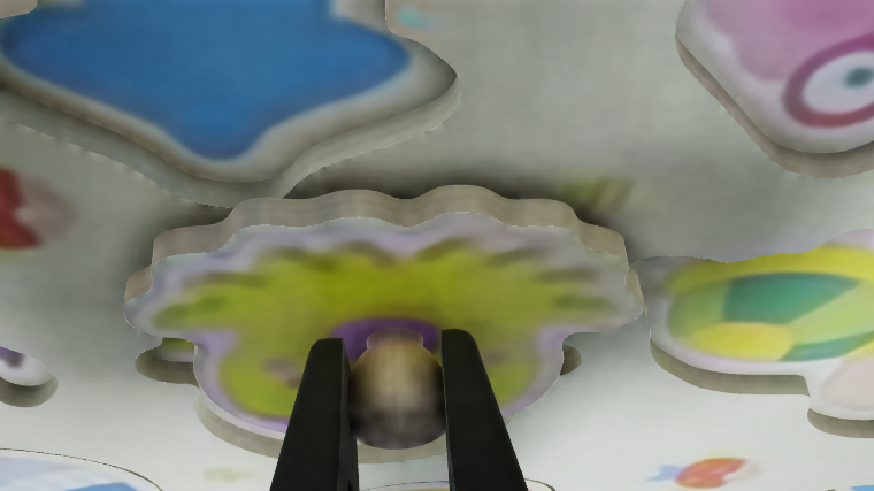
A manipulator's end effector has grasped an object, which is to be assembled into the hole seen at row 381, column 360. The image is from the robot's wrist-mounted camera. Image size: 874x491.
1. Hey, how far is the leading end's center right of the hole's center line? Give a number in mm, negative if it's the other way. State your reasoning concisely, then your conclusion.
Leading end at (386, 315), hole at (360, 381)
Gap along the axis ≈ 2.9 mm
Pushed straight in, it lands at (386, 295)
Its miss has a component of 26.1 px right
Scale that way ≈ 7.49 px/mm
Offset = 26.1 / 7.49 = 3.5 mm
Answer: 3.5

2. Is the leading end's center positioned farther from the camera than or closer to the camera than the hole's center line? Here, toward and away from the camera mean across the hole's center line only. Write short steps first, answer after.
Leading end at (386, 315), hole at (360, 381)
Gap along the axis ≈ 2.9 mm
Pushed straight in, it lands at (386, 295)
Its miss has a component of 85.9 px closer to the camera
Scale that way ≈ 3.54 px/mm
Offset = 85.9 / 3.54 = 24.3 mm
Answer: closer

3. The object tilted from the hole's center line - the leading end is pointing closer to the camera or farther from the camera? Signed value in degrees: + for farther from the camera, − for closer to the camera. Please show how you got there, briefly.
Leading end at (386, 315)
10 mm back along its center line: (389, 390)
If it were straight, that would be at (387, 390)
The difference has a component of 0.0 px closer to the camera
At about 3.71 px/mm, that's 0.0 / 3.71 = 0.0 mm
Its rear end leans asin(0.0 / 10) = 0° that way
Answer: 0
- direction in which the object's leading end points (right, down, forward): [-0.06, -0.83, 0.55]
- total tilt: 1°
